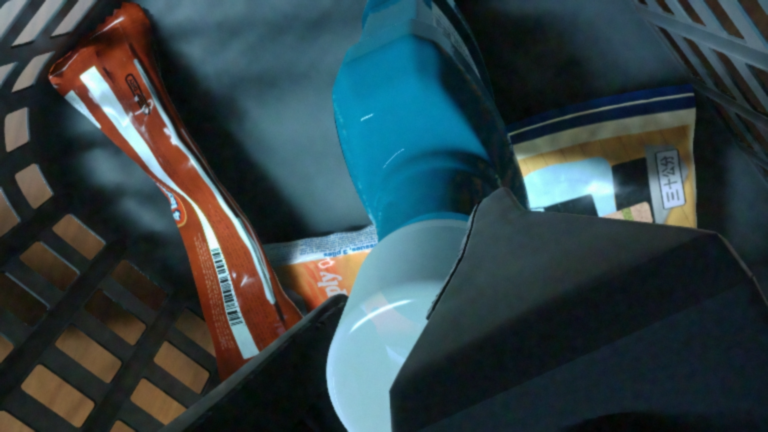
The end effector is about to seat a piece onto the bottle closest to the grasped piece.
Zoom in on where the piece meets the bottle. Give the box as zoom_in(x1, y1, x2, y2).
zoom_in(280, 122, 590, 432)
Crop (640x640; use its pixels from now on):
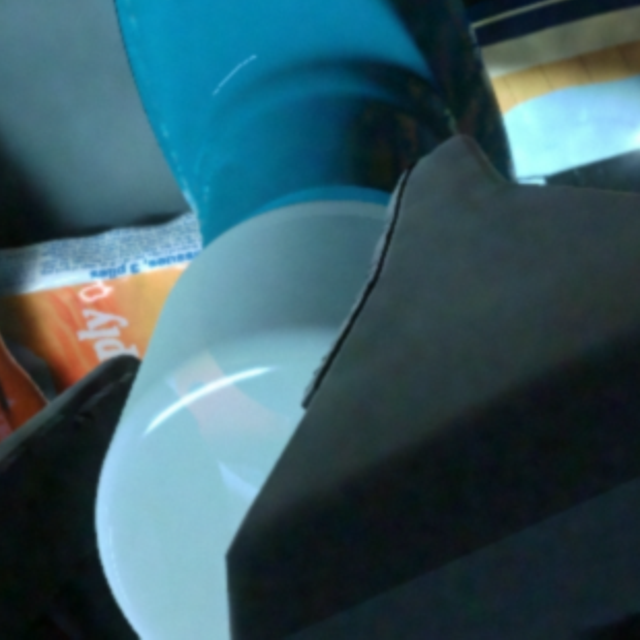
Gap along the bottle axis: 5.0 mm
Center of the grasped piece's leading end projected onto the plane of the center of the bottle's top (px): [336, 337]

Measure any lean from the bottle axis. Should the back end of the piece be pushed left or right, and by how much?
Right, 4°

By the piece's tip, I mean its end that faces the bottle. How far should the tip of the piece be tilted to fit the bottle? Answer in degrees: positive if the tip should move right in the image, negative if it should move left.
-4°
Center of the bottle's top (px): [338, 316]

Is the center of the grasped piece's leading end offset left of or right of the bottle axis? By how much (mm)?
Left, 0.3 mm

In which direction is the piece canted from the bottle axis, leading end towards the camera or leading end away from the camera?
Away

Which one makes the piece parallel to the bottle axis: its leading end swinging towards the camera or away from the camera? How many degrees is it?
Towards, 6°
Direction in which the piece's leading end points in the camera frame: [0.12, -0.37, 0.92]
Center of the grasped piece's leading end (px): [338, 369]
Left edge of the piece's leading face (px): [155, 371]

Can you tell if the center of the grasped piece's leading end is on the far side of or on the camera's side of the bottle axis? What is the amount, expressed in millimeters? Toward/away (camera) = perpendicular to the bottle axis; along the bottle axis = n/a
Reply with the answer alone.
Far side, 2.3 mm

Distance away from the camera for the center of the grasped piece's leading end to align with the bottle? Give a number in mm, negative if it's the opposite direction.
-2.3
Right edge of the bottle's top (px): [482, 310]
